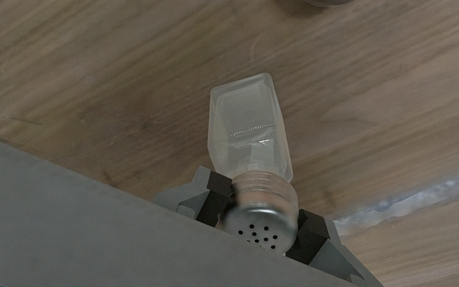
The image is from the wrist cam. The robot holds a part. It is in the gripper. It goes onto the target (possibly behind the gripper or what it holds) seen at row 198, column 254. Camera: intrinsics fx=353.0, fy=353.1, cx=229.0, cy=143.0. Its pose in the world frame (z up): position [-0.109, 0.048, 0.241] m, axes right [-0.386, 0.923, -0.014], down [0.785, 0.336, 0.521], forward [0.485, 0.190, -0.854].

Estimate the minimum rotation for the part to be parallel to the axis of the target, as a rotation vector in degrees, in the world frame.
[-5, -2, 0]

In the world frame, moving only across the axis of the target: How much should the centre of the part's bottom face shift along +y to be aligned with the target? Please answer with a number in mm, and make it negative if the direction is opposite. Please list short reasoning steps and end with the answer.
Move right ≈ -2.2 mm, along [-0.48, 0.88, 0.00]
Move farther from the camera ≈ -0.4 mm, along [0.88, 0.48, 0.00]
y: -2.2 × 0.88 + -0.4 × 0.48 = -2.1 mm
Answer: -2.1

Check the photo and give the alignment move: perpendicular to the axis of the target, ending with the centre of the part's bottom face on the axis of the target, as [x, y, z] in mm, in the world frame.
[0.7, -2.1, 0.0]

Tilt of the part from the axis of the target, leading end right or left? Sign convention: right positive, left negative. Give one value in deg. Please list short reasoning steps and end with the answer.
Leading end at [259, 201]
20 mm back along its center line: [257, 236]
If it were straight, that would be at [262, 236]
The difference has a component of 5.2 px left
At about 2.61 px/mm, that's 5.2 / 2.61 = 2.0 mm
Its back end leans asin(2.0 / 20) = 6° that way, so its leading end points right
Answer: 6
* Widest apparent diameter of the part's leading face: 76 px
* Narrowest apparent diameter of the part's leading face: 58 px
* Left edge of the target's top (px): [219, 200]
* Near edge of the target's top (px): [251, 169]
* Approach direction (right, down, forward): [0.01, -0.52, 0.85]
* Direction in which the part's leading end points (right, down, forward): [0.11, -0.52, 0.85]
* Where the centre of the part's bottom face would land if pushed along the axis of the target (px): [259, 198]
